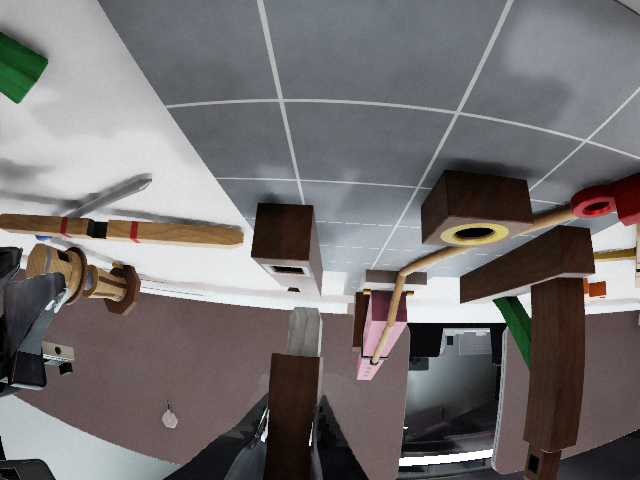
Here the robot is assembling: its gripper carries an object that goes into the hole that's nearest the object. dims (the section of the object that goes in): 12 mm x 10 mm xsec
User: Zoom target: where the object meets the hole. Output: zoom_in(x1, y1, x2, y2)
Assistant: zoom_in(200, 210, 430, 440)
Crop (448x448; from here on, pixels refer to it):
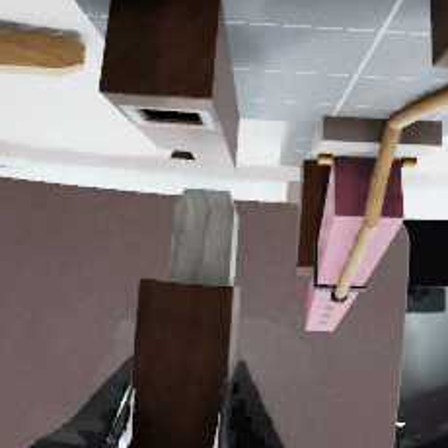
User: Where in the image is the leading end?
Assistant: [209, 193]
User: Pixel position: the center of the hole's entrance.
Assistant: [169, 118]
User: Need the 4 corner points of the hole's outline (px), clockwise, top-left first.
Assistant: [132, 108], [197, 113], [203, 126], [145, 122]
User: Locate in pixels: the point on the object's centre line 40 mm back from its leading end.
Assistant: [192, 418]
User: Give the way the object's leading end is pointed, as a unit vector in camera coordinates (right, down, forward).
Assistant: [0.07, -0.93, 0.35]
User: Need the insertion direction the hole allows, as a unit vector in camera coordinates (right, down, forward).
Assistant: [0.07, -0.96, 0.28]
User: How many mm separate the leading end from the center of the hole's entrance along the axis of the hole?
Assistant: 13.1 mm
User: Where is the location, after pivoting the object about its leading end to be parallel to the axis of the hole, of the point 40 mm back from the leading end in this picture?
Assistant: [193, 414]
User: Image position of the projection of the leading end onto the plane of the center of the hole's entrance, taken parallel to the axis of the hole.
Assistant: [215, 120]
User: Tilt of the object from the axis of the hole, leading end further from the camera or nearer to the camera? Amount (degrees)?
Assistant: further, 4 deg
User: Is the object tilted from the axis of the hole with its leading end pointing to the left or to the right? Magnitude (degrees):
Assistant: 0 deg
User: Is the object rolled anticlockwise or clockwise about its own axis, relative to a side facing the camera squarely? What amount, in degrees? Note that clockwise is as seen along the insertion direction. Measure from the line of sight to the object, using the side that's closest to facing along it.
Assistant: anticlockwise, 6 deg
